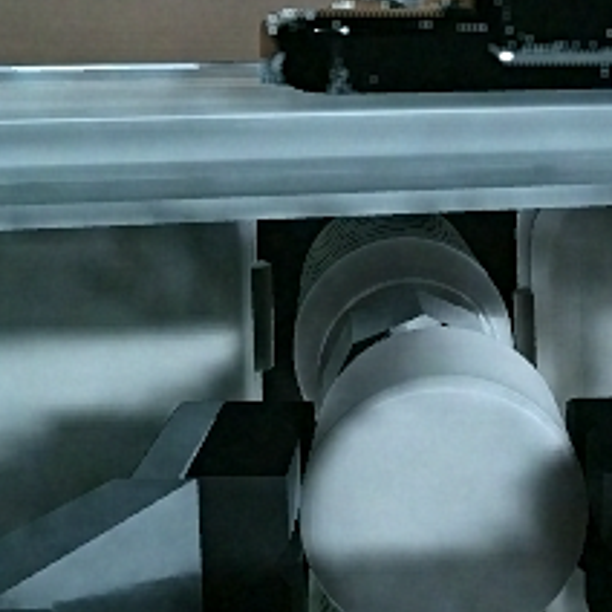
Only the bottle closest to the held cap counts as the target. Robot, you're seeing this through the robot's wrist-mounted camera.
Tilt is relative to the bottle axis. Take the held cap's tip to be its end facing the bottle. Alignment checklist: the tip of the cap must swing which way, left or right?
left
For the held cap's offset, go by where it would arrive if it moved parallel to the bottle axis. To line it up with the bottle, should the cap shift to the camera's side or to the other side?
the camera's side
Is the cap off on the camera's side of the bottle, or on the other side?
the other side
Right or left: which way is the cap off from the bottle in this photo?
It's off to the right.
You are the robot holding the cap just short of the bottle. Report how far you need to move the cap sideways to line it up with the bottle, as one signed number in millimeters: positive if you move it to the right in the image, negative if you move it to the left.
-1.2 mm
